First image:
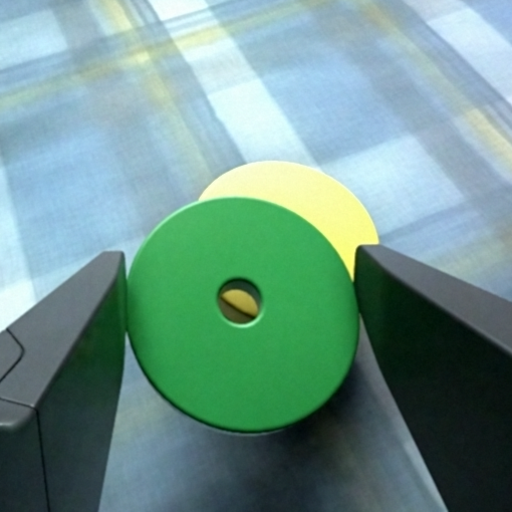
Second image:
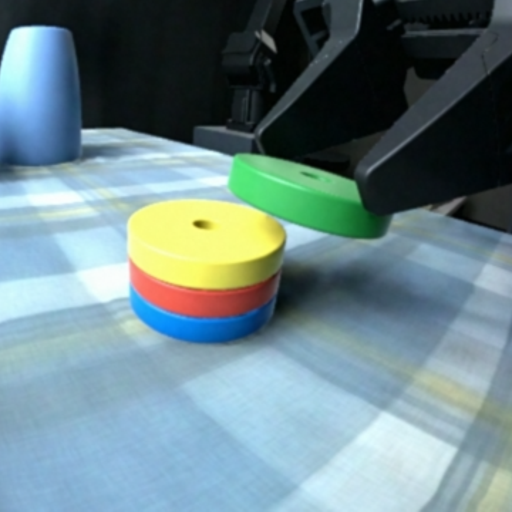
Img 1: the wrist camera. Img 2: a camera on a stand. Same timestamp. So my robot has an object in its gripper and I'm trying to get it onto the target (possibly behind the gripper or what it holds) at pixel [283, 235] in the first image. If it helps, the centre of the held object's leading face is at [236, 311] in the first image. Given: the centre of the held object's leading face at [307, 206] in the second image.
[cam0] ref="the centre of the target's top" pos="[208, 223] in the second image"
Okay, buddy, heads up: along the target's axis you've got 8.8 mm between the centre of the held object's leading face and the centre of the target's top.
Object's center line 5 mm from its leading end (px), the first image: [238, 305]
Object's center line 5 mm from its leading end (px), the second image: [313, 187]
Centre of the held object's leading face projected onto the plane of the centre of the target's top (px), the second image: [302, 238]
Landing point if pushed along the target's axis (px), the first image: [233, 328]
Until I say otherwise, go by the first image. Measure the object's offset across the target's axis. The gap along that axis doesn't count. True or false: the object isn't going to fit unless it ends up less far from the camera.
False
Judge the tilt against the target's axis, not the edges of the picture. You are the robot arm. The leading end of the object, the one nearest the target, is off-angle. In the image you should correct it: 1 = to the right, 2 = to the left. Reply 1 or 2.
1
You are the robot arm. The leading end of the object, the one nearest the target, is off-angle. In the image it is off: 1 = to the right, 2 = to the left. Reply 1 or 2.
2
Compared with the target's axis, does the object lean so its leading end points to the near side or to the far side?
Far side
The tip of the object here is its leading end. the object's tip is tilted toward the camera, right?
no
